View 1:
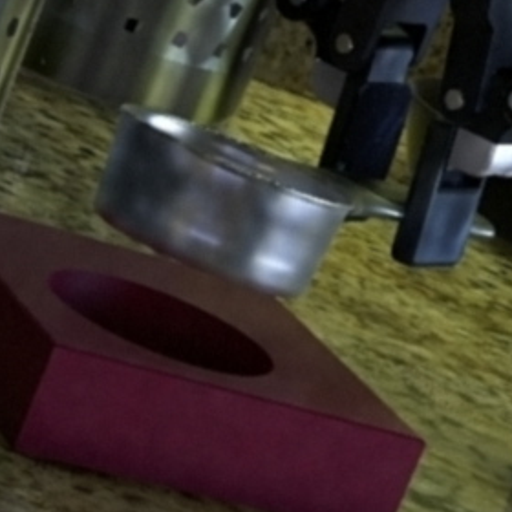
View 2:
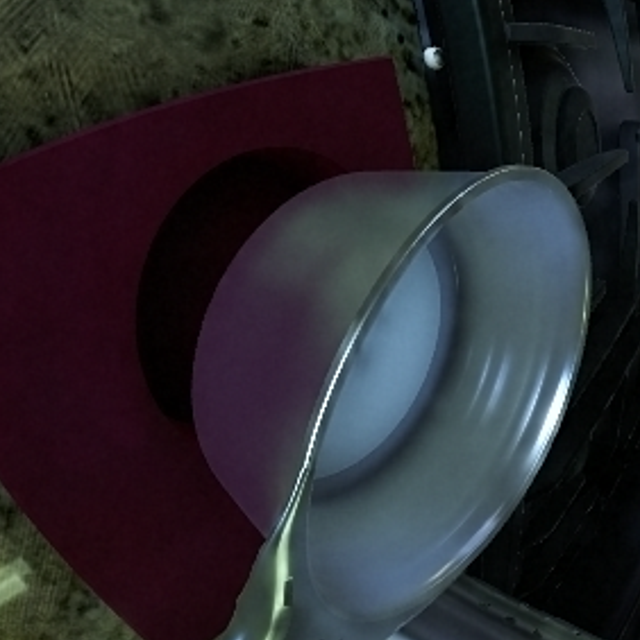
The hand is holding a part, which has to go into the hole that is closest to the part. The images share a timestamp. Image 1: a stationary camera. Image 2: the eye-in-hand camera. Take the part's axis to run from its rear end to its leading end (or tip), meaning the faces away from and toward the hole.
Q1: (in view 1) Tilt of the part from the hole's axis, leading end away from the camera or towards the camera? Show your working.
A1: If it were straight, the part would be seen about 77° from end-on
It's seen about 83° from end-on
Its rear end leans 83 - 77 = 6° away from the camera, so its leading end points towards the camera
Answer: towards

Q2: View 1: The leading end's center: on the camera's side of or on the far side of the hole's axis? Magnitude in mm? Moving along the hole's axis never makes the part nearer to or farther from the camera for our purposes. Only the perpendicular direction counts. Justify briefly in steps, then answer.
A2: View 1: leading end at (196, 254), hole at (161, 322)
View 2: leading end at (349, 352), hole at (288, 309)
Let g be the gap along the axis, d the offset away from view 1's camera, and s the offset to the right in view 1
s ≈ 1.6 mm
In view 1 it looks 17.9 mm out along the axis: 0.97 g + 0.24 d = 17.9
In view 2 it looks 3.8 mm across the axis (down is positive): 0.98 d + 0.21 s = 3.8
Solving: g = 17.6 mm, d = 3.5 mm
Answer: 3.5 mm to the far side

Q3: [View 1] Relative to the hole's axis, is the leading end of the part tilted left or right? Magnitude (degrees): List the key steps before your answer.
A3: Leading end at (196, 254)
20 mm back along its center line: (229, 176)
If it were straight, that would be at (227, 177)
The difference has a component of 1.4 px right
At about 4.27 px/mm, that's 1.4 / 4.27 = 0.3 mm
Its rear end leans asin(0.3 / 20) = 1° that way, so its leading end points left
Answer: 1° left

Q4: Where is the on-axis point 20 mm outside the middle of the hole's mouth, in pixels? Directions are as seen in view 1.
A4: (192, 245)

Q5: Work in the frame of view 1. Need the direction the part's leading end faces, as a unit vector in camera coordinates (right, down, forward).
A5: [-0.40, 0.91, 0.15]

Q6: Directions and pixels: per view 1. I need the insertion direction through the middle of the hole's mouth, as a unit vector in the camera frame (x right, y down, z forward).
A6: [-0.38, 0.89, 0.24]

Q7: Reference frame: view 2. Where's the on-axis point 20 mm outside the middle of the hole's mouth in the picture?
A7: (372, 333)

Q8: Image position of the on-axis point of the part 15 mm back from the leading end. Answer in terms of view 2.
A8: (426, 389)

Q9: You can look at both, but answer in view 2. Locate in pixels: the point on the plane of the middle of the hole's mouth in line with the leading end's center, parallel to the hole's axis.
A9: (279, 329)

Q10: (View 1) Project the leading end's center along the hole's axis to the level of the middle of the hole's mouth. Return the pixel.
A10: (168, 321)

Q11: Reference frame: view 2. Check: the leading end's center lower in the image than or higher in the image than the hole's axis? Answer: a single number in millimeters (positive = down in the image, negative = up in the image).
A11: 3.8

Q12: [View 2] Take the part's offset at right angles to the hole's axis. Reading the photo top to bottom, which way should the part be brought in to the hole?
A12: Toward the top

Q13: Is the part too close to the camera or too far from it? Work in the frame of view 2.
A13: Too close

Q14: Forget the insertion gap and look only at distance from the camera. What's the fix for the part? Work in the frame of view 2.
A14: Move it away from the camera.
